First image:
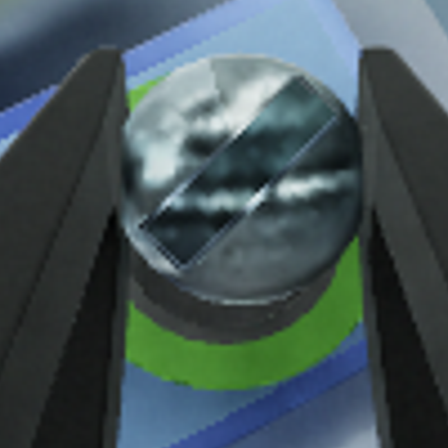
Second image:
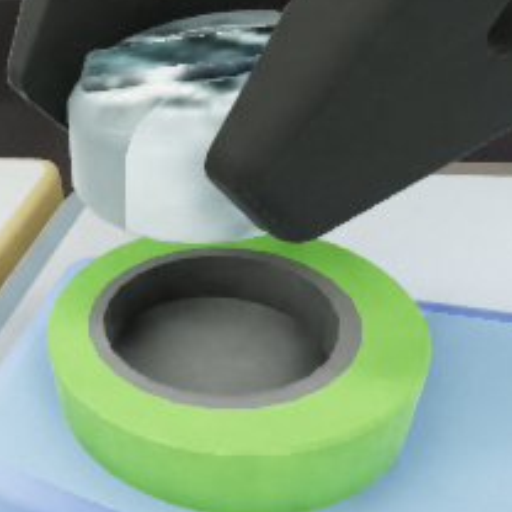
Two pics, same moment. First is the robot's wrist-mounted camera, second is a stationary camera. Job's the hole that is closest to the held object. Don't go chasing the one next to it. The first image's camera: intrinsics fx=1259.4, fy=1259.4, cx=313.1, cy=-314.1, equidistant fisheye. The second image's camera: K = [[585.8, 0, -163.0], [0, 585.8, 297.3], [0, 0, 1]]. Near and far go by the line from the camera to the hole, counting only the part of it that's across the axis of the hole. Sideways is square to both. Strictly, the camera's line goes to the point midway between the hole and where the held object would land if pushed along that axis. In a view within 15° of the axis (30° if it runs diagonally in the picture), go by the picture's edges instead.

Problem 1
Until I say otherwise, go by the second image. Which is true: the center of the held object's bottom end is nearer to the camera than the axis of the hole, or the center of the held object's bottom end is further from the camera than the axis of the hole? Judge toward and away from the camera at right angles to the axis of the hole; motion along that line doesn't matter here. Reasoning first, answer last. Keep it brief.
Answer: Bottom at (197, 169), hole at (211, 318)
Gap along the axis ≈ 21.6 mm
Pushed straight in, it lands at (198, 324)
Its miss has a component of 6.4 px nearer to the camera
Scale that way ≈ 5.87 px/mm
Offset = 6.4 / 5.87 = 1.1 mm
Answer: nearer
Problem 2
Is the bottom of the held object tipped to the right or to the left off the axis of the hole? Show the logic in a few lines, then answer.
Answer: Bottom at (197, 169)
10 mm back along its center line: (206, 74)
If it were straight, that would be at (197, 72)
The difference has a component of 9.7 px to the right
At about 13.53 px/mm, that's 9.7 / 13.53 = 0.7 mm
Its back end leans asin(0.7 / 10) = 4° that way, so its bottom points to the left
Answer: left
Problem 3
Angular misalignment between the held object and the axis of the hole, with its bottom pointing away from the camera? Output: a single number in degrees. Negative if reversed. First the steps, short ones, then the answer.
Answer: If it were straight, the held object would be seen about 58° from end-on
It's seen about 55° from end-on
Its back end leans 58 - 55 = 3° nearer to the camera, so its bottom points further from the camera
Answer: 3
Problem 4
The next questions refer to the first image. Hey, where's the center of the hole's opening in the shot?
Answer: (223, 225)
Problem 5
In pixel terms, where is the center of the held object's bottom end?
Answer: (241, 187)
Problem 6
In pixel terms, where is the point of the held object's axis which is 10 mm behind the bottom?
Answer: (241, 174)
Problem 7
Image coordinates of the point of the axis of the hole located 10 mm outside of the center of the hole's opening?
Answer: (231, 216)
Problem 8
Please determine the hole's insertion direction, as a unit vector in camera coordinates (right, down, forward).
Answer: [-0.14, 0.50, 0.86]
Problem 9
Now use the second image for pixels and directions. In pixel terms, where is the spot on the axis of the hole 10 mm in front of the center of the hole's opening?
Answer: (211, 253)
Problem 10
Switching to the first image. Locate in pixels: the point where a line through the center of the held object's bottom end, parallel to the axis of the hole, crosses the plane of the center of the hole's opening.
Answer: (224, 211)
